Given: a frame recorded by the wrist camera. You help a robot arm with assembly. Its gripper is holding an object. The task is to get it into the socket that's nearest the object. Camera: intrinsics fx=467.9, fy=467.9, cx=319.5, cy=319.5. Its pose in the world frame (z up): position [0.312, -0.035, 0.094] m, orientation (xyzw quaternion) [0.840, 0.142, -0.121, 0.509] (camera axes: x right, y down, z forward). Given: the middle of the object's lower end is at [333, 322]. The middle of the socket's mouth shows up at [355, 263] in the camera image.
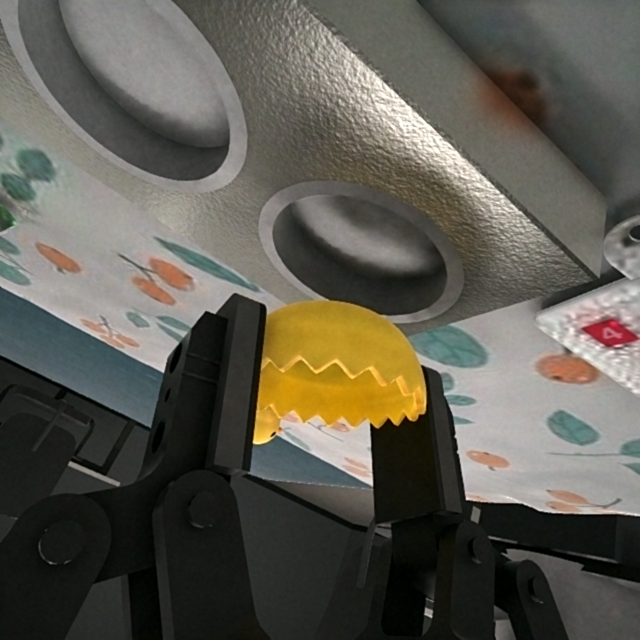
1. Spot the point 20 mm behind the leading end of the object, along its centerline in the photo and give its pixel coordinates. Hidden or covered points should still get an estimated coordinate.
[324, 398]
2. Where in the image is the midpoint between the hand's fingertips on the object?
[325, 366]
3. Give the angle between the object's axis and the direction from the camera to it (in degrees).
64.9 deg
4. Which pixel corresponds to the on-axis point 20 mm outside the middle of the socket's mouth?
[329, 327]
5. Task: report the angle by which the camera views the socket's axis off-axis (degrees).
55.1 deg
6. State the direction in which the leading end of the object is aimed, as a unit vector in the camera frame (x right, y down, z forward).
[0.12, -0.90, 0.43]
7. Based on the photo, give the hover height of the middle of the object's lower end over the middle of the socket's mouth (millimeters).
16 mm
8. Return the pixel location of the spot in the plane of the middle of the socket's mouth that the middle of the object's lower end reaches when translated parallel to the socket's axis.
[352, 274]
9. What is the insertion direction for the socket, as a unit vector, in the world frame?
[0.00, 0.00, -1.00]
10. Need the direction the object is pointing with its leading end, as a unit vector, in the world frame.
[-0.24, 0.03, -0.97]
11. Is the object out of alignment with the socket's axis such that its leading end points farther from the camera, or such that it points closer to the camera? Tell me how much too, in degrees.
Closer, 1.3 deg
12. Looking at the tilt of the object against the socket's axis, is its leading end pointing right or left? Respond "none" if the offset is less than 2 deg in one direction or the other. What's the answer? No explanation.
Left
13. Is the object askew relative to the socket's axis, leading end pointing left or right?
Left
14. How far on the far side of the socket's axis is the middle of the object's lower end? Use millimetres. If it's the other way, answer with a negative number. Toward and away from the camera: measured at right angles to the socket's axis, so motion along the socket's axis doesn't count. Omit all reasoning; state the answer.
5
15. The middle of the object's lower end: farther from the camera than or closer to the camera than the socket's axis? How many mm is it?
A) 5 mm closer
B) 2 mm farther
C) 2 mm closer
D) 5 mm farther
D
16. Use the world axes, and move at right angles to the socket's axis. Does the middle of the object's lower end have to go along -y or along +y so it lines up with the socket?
+y
